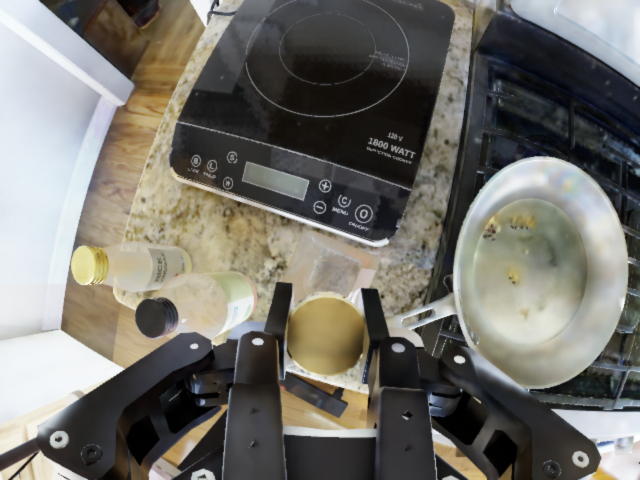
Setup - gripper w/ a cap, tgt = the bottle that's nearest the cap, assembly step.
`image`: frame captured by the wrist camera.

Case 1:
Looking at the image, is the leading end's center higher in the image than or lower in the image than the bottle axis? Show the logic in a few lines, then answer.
Leading end at (325, 328), bottle at (319, 289)
Gap along the axis ≈ 2.4 mm
Pushed straight on, it lands at (325, 327)
Its miss has a component of 38.2 px down in the image
Scale that way ≈ 2.38 px/mm
Offset = 38.2 / 2.38 = 16.1 mm
Final answer: Lower
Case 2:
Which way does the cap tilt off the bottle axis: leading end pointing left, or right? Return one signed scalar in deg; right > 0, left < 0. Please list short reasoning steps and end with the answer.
Leading end at (325, 328)
10 mm back along its center line: (325, 333)
If it were straight, that would be at (323, 333)
The difference has a component of 2.1 px right
At about 2.65 px/mm, that's 2.1 / 2.65 = 0.8 mm
Its tail end leans asin(0.8 / 10) = 5° that way, so its leading end points left
Final answer: -5
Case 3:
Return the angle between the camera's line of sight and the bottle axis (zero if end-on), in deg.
6 degrees
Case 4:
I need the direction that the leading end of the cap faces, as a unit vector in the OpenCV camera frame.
[-0.01, 0.08, 1.00]
